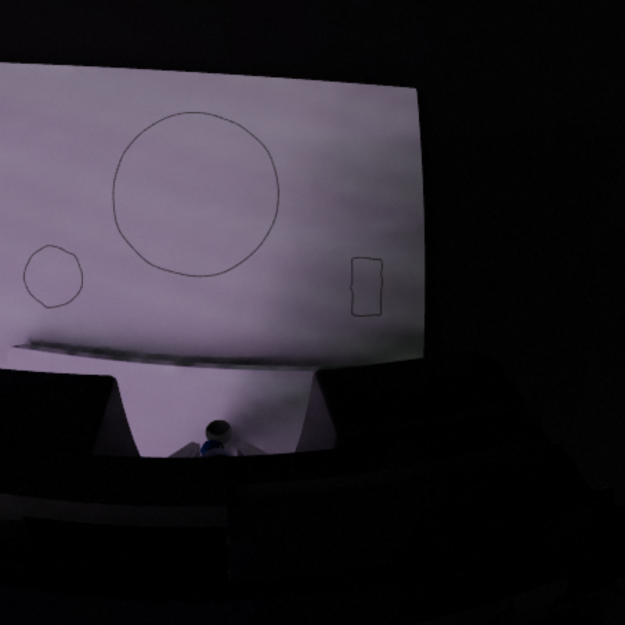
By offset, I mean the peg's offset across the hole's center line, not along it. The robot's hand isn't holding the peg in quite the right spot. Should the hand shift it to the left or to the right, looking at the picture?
It should shift it to the right.
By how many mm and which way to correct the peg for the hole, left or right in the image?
2.3 mm right
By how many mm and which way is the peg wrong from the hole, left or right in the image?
2.3 mm left
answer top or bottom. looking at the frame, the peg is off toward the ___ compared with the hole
bottom
